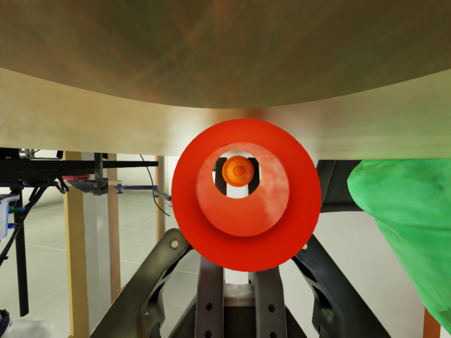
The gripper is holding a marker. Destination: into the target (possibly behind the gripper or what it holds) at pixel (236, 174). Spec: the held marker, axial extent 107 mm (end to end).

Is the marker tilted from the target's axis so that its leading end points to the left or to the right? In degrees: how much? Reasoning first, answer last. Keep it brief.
Leading end at (240, 170)
50 mm back along its center line: (235, 172)
If it were straight, that would be at (236, 167)
The difference has a component of 0.9 px to the left
At about 1.35 px/mm, that's 0.9 / 1.35 = 0.7 mm
Its back end leans asin(0.7 / 50) = 1° that way, so its leading end points to the right
Final answer: right, 1°
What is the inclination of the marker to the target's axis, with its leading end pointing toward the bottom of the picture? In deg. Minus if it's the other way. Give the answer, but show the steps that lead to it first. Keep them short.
Leading end at (240, 170)
50 mm back along its center line: (235, 172)
If it were straight, that would be at (236, 167)
The difference has a component of 4.9 px toward the bottom of the picture
At about 1.35 px/mm, that's 4.9 / 1.35 = 3.6 mm
Its back end leans asin(3.6 / 50) = 4° that way, so its leading end points toward the top of the picture
Final answer: -4
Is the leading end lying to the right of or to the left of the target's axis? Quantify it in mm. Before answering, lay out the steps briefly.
Leading end at (240, 170), target at (236, 174)
Gap along the axis ≈ 25.0 mm
Pushed straight in, it lands at (245, 175)
Its miss has a component of 8.3 px to the right
Scale that way ≈ 4.0 px/mm
Offset = 8.3 / 4.0 = 2.1 mm
Final answer: right, 2.1 mm
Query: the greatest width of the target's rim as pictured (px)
49 px
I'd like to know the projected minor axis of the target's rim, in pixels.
48 px
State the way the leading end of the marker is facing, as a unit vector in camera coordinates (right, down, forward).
[-0.03, -0.03, -1.00]
